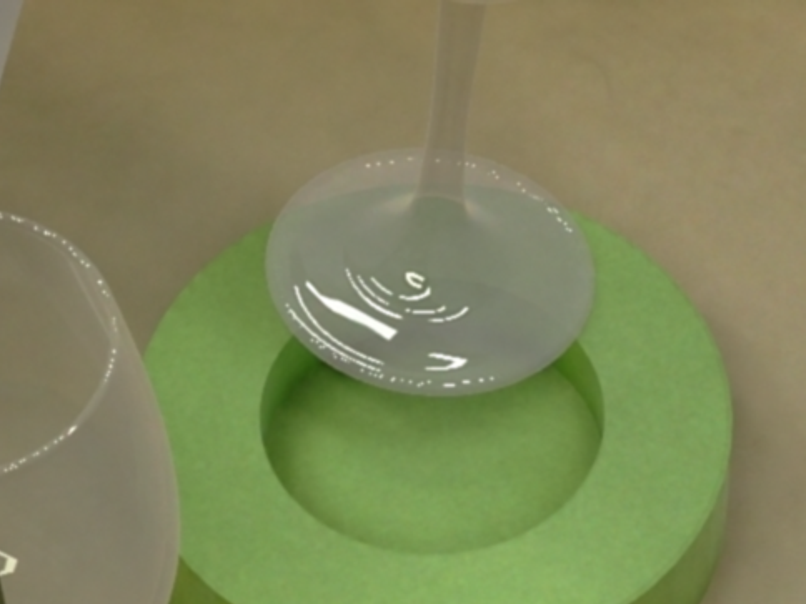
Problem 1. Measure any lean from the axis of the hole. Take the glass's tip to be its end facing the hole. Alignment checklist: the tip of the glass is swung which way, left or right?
left

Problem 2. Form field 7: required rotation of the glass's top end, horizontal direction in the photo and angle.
Left, 5°

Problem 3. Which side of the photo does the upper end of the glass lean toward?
The right.

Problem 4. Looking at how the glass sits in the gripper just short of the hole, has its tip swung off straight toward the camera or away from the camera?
Its tip has swung 5° toward the camera.

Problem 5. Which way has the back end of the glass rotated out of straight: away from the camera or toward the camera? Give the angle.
Away from the camera, 5°

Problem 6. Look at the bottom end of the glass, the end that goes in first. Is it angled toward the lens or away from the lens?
toward

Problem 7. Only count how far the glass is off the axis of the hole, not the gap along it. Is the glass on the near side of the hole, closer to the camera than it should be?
No

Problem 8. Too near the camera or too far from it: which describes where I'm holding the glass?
Too far from it.
